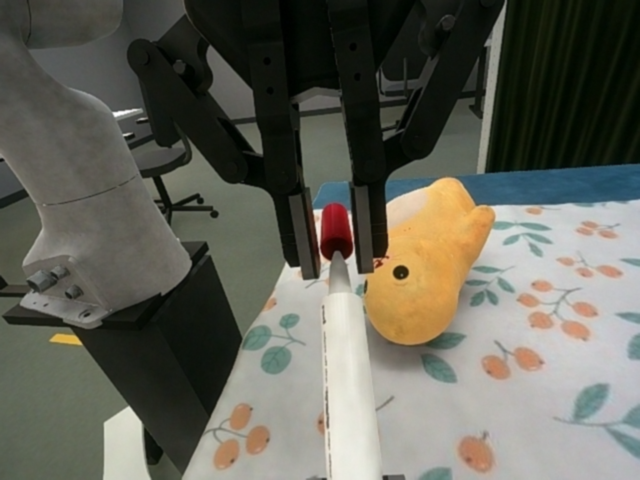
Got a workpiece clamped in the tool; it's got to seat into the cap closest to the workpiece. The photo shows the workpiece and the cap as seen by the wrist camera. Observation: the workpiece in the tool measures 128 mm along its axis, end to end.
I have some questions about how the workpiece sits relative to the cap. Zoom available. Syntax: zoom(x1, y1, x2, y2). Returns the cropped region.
zoom(270, 190, 370, 290)
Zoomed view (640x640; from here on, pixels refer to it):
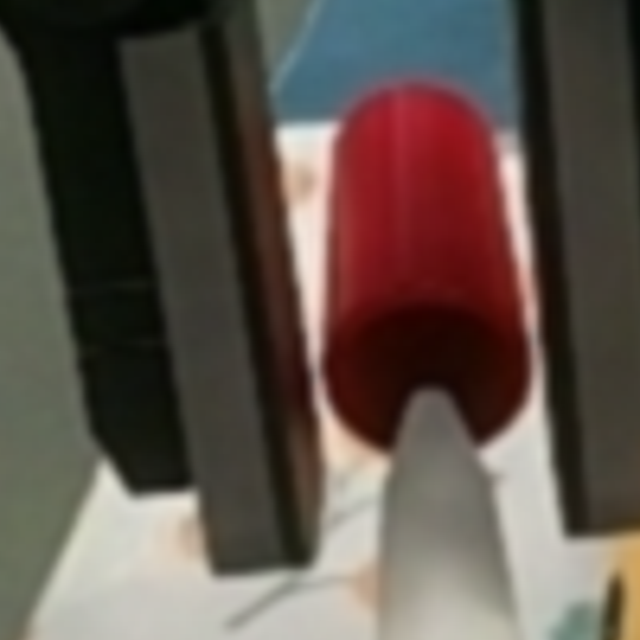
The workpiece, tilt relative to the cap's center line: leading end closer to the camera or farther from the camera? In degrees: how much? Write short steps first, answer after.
Leading end at (430, 398)
10 mm back along its center line: (439, 513)
If it were straight, that would be at (435, 478)
The difference has a component of 40.5 px farther from the camera
At about 11.43 px/mm, that's 40.5 / 11.43 = 3.5 mm
Its rear end leans asin(3.5 / 10) = 20° that way, so its leading end points closer to the camera
=> closer, 20°
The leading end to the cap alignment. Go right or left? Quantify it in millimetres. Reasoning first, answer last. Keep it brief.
Leading end at (430, 398), cap at (428, 382)
Gap along the axis ≈ 3.0 mm
Pushed straight in, it lands at (428, 376)
Its miss has a component of 0.8 px right
Scale that way ≈ 13.28 px/mm
Offset = 0.8 / 13.28 = 0.1 mm
=> left, 0.1 mm
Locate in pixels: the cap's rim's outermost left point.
(337, 387)
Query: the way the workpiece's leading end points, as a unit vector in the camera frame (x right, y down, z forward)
[-0.03, -0.79, 0.61]
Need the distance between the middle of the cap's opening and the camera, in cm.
15.7 cm
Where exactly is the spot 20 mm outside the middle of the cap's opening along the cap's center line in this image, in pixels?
(438, 545)
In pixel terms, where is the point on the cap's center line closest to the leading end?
(429, 404)
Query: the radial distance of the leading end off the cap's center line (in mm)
0.5 mm
